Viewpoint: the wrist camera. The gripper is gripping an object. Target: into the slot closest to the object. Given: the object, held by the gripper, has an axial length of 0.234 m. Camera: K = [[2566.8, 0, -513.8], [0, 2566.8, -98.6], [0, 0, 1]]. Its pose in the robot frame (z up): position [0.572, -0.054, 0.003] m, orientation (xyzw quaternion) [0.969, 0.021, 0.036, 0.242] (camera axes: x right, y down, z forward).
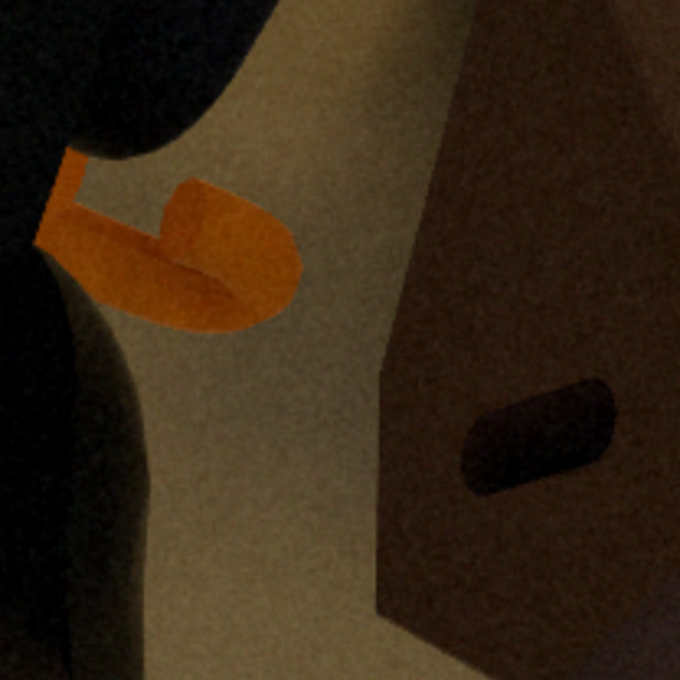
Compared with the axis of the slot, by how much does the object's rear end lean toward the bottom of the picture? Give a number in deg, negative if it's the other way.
-1
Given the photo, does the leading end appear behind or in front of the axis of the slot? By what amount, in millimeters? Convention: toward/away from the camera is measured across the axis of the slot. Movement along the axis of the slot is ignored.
1.5 mm behind
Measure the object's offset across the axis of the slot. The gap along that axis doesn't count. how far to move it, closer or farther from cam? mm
closer, 1.5 mm
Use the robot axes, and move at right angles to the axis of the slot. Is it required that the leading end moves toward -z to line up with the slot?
no
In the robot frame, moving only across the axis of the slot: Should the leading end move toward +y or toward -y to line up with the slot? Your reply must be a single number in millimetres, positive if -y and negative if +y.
1.6
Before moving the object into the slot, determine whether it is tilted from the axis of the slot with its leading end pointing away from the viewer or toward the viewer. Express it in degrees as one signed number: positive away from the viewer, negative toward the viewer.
1
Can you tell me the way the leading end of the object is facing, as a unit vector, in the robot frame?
[0.91, -0.42, -0.01]
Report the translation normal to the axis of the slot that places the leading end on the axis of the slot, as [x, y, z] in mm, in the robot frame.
[-0.7, -1.6, 2.6]
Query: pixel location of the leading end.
(275, 298)
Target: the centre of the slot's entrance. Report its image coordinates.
(535, 438)
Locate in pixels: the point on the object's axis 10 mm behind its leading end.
(177, 255)
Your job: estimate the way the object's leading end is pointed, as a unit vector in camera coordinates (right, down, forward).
[0.88, 0.39, 0.27]
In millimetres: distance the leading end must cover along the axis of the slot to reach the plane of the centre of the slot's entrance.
27.1 mm
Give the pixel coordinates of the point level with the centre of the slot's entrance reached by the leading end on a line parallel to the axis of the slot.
(535, 403)
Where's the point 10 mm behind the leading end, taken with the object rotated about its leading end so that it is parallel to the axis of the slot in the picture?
(174, 257)
